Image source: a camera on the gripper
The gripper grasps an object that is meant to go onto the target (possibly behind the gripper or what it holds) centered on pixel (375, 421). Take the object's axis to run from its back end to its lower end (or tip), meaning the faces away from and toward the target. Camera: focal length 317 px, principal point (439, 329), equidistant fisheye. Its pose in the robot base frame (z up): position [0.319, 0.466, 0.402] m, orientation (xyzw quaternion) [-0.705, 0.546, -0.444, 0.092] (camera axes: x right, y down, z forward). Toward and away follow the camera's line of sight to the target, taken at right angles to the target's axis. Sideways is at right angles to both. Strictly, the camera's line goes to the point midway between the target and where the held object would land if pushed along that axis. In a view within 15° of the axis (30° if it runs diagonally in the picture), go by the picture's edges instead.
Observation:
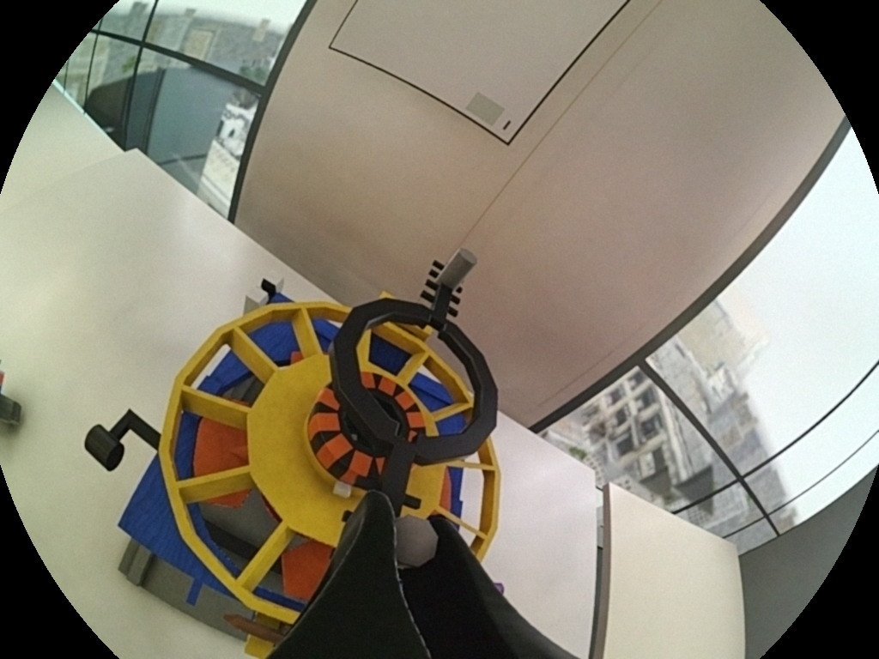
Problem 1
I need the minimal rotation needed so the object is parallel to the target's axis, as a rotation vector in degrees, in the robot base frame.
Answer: [0, 0, 0]

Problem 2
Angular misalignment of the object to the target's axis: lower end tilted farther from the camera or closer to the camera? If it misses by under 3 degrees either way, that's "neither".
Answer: neither

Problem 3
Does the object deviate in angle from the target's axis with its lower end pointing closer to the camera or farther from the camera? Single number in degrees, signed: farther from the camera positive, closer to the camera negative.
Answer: 0.4

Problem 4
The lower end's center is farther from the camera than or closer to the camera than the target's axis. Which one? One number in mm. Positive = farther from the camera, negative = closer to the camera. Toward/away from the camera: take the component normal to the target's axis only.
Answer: 14

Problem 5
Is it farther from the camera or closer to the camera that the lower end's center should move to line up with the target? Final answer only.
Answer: closer

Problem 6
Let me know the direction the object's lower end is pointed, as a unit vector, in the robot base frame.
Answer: [0.01, 0.00, -1.00]

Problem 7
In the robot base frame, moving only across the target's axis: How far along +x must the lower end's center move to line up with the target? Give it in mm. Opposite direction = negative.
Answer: -12

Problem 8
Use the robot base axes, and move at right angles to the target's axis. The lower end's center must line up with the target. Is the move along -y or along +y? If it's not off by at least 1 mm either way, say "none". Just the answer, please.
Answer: +y
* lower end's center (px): (417, 377)
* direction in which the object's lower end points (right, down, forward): [-0.53, 0.61, 0.59]
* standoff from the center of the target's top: 30 mm
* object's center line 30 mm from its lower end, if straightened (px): (451, 340)
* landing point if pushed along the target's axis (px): (391, 405)
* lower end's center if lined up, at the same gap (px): (401, 393)
